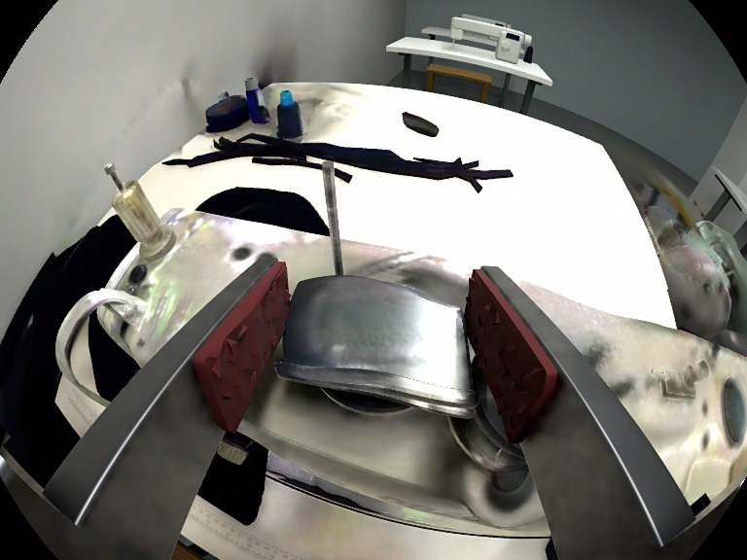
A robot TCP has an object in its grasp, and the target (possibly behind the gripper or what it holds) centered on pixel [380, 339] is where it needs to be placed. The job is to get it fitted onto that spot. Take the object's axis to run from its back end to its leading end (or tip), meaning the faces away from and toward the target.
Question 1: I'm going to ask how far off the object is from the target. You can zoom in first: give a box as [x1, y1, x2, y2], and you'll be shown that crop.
[230, 130, 570, 470]
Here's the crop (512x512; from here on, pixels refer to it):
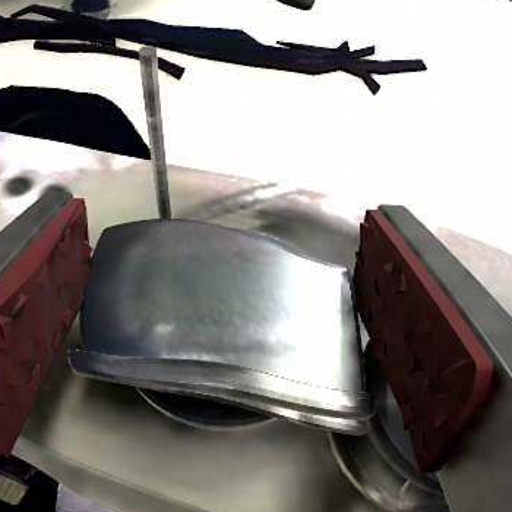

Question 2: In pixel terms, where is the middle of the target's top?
(227,315)

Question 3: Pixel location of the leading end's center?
(225,314)

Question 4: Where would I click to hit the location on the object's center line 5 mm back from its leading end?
(226,301)

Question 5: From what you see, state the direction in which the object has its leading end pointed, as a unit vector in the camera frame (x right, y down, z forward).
[-0.01, 0.56, 0.83]

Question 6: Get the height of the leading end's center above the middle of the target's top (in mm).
4.8 mm

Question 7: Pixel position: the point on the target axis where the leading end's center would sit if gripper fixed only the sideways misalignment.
(227,304)

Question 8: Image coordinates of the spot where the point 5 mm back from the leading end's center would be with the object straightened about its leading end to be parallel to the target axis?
(226,301)

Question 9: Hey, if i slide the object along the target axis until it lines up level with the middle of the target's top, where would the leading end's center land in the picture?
(225,324)

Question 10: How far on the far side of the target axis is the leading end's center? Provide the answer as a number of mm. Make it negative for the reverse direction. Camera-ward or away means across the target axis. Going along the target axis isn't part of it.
-1.8

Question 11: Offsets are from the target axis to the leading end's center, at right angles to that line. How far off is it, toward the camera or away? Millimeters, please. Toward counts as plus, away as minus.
+1.8 mm
